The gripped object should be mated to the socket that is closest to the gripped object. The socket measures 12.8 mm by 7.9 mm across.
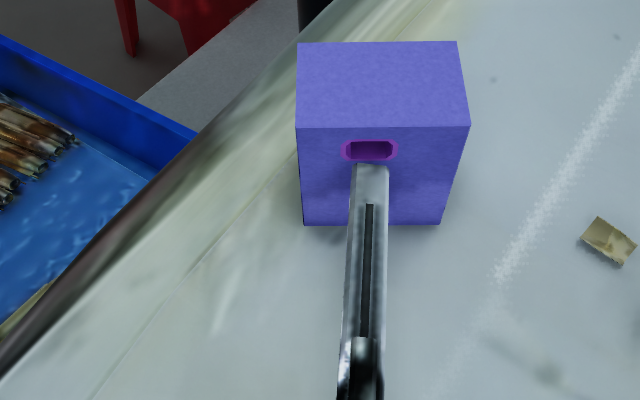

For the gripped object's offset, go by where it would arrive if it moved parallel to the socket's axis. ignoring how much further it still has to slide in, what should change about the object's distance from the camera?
make it closer
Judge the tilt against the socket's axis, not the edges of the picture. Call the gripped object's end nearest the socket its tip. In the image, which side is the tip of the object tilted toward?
Right
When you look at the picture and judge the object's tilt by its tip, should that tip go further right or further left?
The tip should go further left.
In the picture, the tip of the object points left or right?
right
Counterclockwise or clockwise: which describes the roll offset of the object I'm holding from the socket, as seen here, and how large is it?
Clockwise, 5°.
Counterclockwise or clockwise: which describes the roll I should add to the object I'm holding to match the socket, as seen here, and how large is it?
Counterclockwise, 5°.
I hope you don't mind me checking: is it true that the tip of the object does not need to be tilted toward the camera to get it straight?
No
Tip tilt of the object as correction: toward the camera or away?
As correction, the tip should be tilted 4° toward the camera.
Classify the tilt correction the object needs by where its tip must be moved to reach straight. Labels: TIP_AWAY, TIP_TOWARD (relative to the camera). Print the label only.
TIP_TOWARD
